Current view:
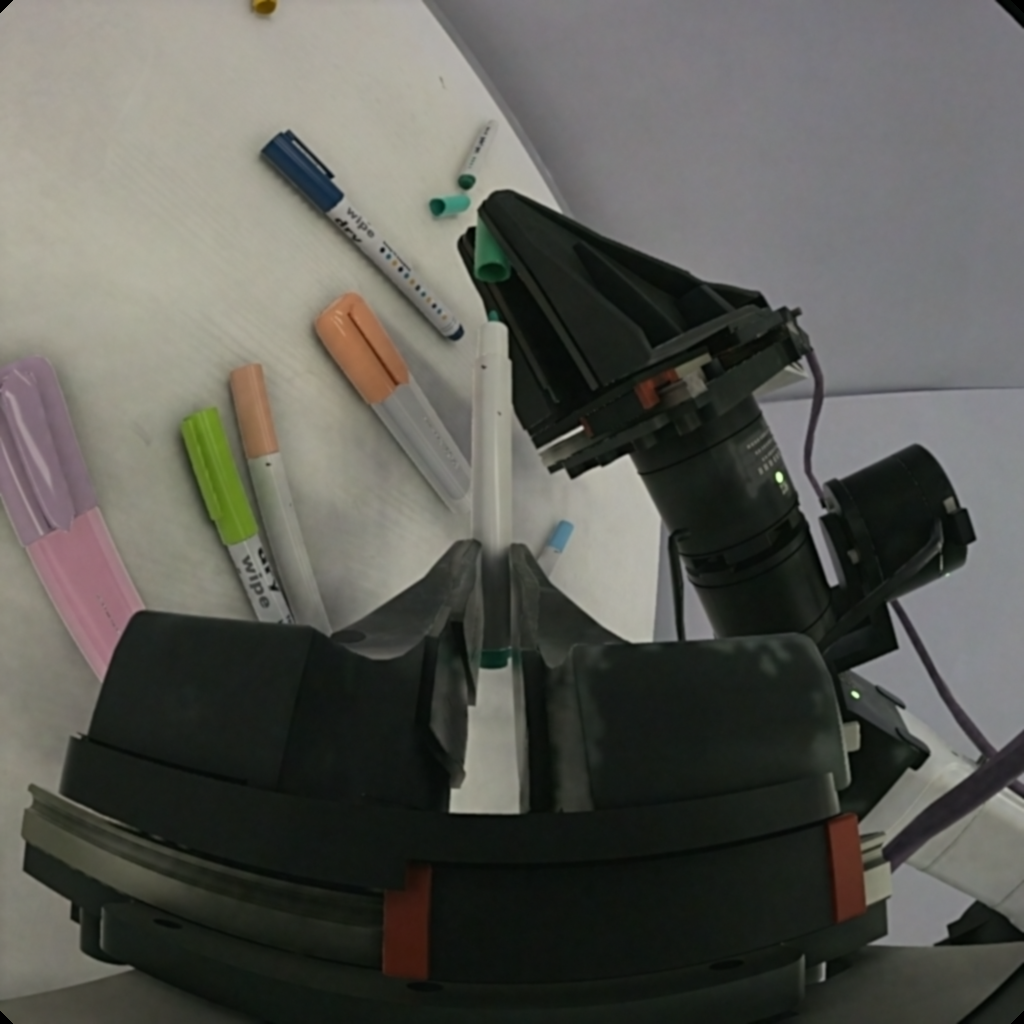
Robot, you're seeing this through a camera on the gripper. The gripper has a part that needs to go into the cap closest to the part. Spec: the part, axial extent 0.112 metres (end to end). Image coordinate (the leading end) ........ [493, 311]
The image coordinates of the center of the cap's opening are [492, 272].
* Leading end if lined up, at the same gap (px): [492, 305]
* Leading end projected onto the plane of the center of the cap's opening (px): [493, 278]
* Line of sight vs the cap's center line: 51°
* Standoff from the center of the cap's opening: 0.0143 m
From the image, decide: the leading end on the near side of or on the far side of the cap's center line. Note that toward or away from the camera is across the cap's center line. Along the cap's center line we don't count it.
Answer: Far side
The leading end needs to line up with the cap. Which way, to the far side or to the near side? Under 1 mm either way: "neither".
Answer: Near side
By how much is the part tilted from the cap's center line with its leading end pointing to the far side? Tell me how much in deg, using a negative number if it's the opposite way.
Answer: -5
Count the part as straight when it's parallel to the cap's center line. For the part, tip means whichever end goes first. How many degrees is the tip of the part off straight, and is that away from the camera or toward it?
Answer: 5°, toward the camera
